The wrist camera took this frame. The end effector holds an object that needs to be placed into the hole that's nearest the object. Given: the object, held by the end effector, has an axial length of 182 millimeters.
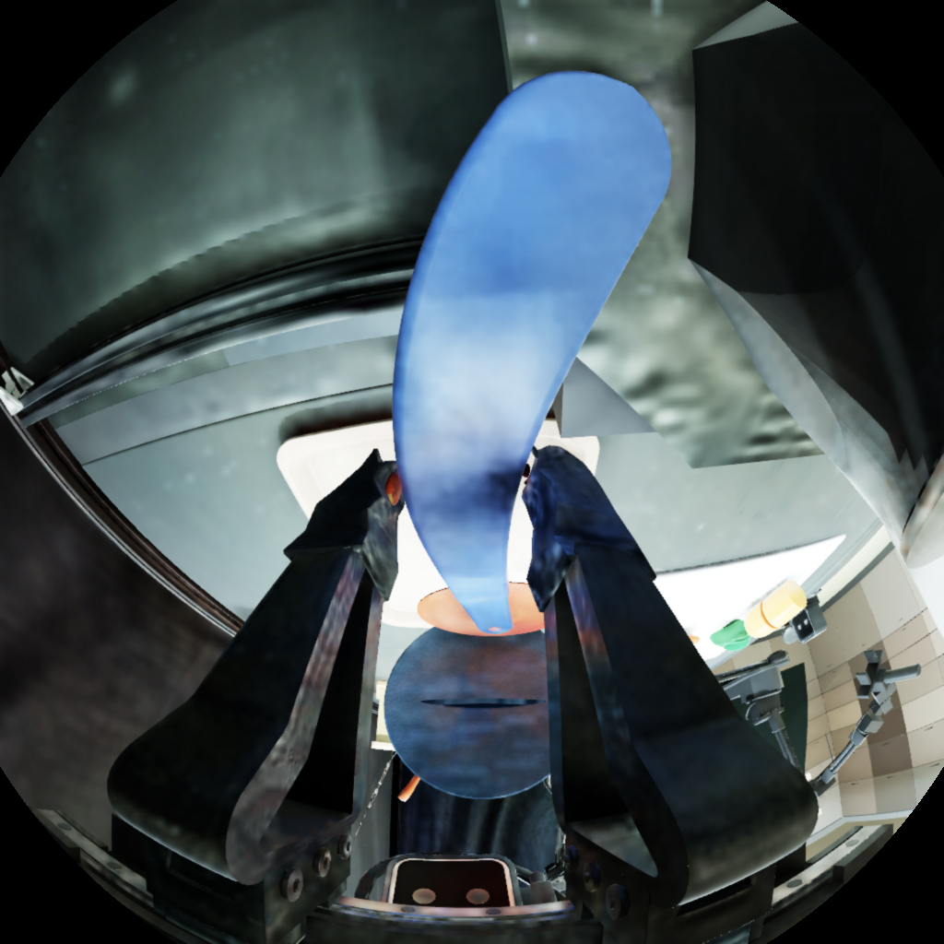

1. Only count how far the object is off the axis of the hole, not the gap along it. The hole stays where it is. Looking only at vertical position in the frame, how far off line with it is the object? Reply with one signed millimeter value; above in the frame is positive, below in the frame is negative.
+31.4 mm
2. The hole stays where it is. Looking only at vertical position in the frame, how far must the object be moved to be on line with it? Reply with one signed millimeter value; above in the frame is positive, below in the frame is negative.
-31.4 mm
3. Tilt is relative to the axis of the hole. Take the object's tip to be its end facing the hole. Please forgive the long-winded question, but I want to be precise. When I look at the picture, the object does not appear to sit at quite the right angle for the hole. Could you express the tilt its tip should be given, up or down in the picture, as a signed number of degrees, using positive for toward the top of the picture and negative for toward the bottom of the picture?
-2°
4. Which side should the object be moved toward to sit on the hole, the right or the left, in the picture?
left
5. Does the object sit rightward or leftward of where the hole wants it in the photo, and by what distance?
Rightward, 4.9 mm
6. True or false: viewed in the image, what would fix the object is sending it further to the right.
False
